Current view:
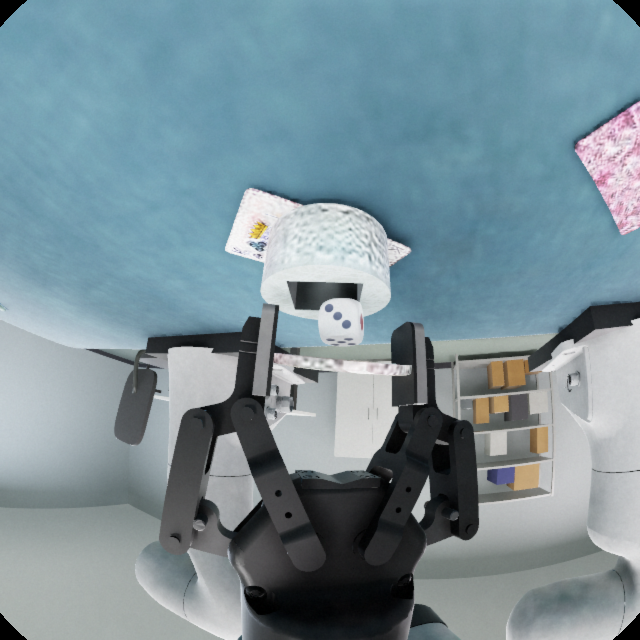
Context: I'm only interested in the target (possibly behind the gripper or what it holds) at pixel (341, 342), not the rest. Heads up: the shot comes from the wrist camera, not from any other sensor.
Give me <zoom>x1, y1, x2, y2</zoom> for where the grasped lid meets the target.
<zoom>240, 240, 440, 440</zoom>
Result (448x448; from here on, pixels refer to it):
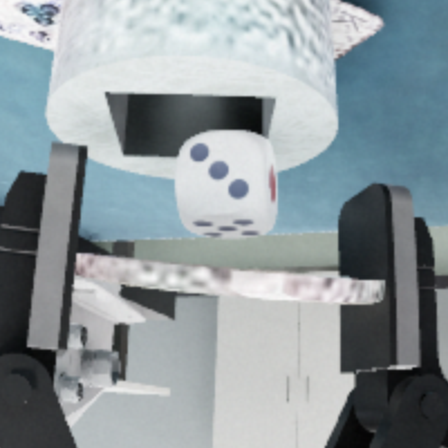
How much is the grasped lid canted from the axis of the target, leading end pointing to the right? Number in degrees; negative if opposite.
3.6
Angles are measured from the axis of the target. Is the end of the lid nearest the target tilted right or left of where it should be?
right
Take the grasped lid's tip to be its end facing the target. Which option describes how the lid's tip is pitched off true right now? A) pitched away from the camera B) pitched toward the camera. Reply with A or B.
B
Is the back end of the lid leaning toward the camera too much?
No
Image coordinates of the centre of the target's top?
(227, 228)
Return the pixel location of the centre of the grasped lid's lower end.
(227, 268)
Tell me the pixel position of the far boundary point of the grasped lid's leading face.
(229, 267)
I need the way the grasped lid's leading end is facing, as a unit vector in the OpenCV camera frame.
[0.10, -0.99, 0.12]
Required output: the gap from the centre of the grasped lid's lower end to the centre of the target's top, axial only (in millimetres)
7.6 mm
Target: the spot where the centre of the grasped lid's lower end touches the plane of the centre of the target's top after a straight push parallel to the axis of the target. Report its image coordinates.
(229, 229)
